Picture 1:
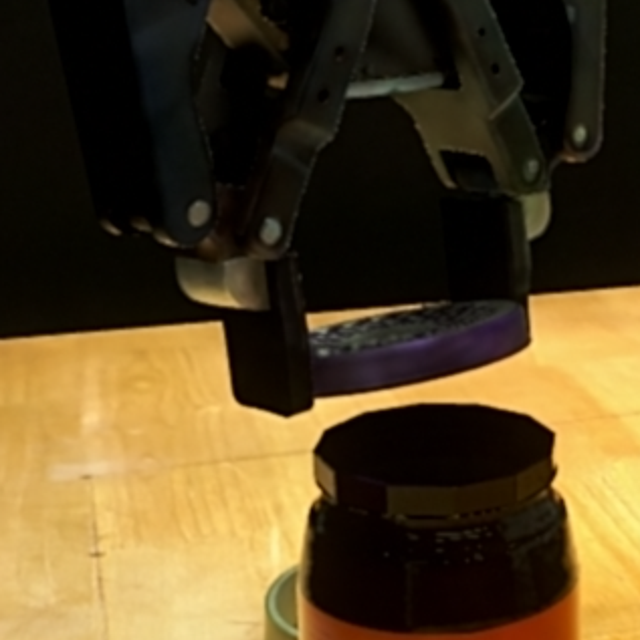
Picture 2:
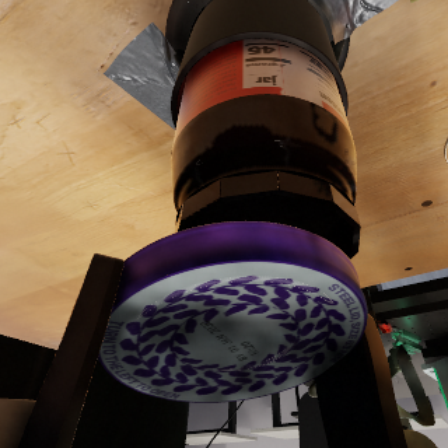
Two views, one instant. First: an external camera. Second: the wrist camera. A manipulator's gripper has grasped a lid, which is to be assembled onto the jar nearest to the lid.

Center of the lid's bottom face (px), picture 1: (394, 366)
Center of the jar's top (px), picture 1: (435, 441)
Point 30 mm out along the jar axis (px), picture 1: (431, 324)
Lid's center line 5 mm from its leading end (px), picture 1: (390, 346)
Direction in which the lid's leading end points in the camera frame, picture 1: [0.17, 0.97, 0.18]
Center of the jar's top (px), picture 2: (266, 250)
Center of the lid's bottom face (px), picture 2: (234, 312)
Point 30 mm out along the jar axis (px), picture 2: (271, 351)
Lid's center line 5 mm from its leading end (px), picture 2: (235, 330)
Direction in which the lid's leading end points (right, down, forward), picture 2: [-0.12, -0.60, 0.79]
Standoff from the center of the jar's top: 22 mm
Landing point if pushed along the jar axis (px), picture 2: (235, 240)
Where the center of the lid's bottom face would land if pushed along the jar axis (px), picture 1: (397, 453)

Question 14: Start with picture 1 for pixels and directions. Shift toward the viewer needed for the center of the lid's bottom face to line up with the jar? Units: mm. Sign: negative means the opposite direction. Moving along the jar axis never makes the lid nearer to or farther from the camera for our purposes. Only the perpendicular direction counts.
-7

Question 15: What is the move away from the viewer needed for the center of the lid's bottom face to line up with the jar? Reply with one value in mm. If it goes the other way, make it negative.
7

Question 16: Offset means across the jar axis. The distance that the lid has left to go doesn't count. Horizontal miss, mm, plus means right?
-9 mm

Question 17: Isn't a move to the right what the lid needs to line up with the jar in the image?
Yes

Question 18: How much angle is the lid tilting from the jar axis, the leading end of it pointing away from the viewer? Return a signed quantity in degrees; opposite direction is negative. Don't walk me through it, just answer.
-9

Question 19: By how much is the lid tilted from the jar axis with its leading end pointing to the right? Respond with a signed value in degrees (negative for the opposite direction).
8

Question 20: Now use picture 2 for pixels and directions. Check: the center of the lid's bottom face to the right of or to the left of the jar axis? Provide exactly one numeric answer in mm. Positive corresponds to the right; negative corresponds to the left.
-10

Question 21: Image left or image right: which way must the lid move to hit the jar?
Image right
